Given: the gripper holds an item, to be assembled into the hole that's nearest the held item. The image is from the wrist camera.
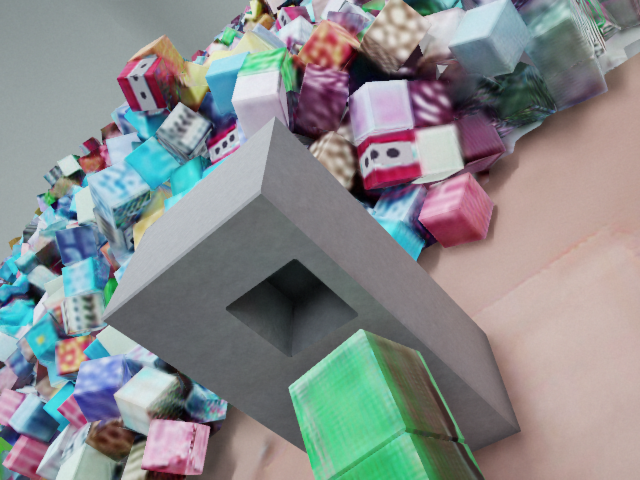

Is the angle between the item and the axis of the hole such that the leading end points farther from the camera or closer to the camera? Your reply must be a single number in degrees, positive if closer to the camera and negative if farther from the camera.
+11
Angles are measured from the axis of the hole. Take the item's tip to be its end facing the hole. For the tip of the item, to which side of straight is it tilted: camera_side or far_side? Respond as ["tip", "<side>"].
["tip", "camera_side"]
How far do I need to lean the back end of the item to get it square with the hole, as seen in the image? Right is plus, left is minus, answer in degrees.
-17°
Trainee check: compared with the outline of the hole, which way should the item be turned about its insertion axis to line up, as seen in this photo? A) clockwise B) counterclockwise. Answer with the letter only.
A
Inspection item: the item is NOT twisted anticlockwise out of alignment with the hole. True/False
False
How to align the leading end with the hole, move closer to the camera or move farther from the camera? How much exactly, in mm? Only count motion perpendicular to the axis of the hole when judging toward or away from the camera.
0 mm
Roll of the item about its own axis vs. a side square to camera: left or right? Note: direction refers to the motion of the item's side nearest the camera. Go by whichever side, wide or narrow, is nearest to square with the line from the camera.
left
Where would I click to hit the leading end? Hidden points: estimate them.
x=355, y=368
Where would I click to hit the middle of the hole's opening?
x=292, y=311
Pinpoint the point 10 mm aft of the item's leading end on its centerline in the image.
x=373, y=413
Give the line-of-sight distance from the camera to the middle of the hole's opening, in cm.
11.7 cm
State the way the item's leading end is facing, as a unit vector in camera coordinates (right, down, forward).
[-0.29, -0.68, 0.67]
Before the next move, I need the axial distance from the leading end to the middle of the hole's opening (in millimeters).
17
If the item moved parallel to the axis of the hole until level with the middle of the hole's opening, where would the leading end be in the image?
x=351, y=311
